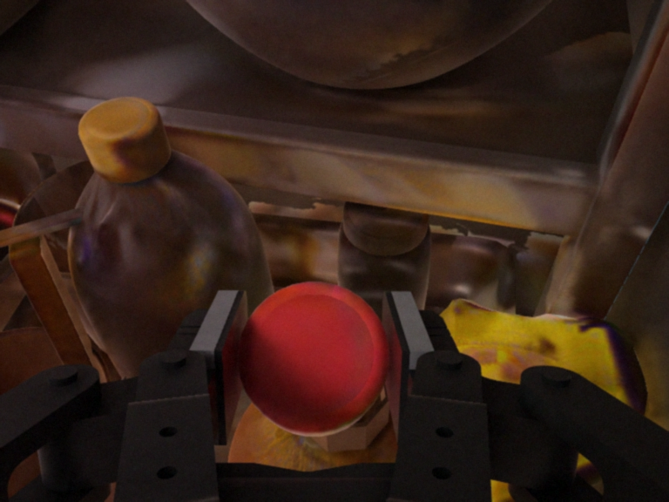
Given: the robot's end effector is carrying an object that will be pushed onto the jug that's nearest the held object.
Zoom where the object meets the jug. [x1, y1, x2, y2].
[160, 172, 490, 502]
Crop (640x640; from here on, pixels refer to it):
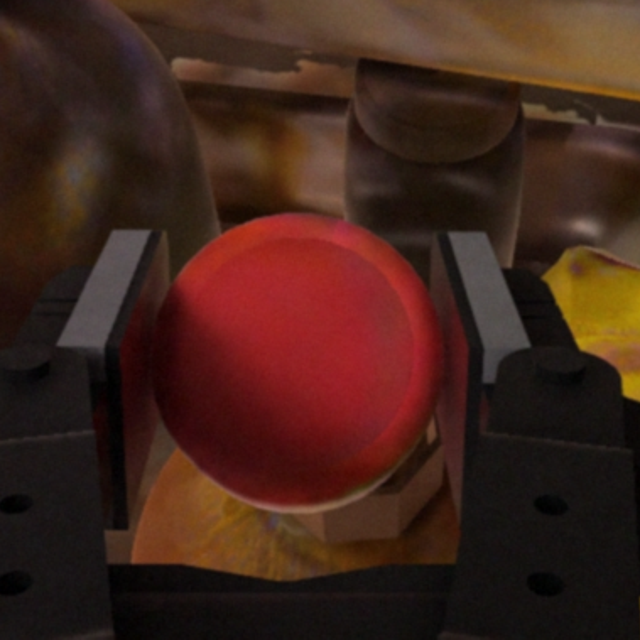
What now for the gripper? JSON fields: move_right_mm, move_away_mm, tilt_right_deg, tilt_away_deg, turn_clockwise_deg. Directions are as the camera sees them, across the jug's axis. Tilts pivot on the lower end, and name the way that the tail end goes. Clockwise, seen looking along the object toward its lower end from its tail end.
{"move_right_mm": 7.5, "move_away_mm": 7.7, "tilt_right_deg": -2, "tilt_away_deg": 22, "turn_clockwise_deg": 0}
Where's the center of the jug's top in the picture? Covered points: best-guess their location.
(352, 412)
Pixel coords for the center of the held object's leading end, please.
(299, 377)
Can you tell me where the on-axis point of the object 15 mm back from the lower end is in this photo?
(299, 359)
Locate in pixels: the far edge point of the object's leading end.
(291, 250)
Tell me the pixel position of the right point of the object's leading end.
(428, 367)
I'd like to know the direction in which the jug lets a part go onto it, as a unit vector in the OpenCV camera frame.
[0.03, 0.65, 0.76]
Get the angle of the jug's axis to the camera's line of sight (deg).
28
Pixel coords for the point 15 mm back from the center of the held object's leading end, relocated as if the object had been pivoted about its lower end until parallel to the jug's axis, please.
(292, 318)
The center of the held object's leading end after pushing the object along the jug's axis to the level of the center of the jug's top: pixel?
(308, 461)
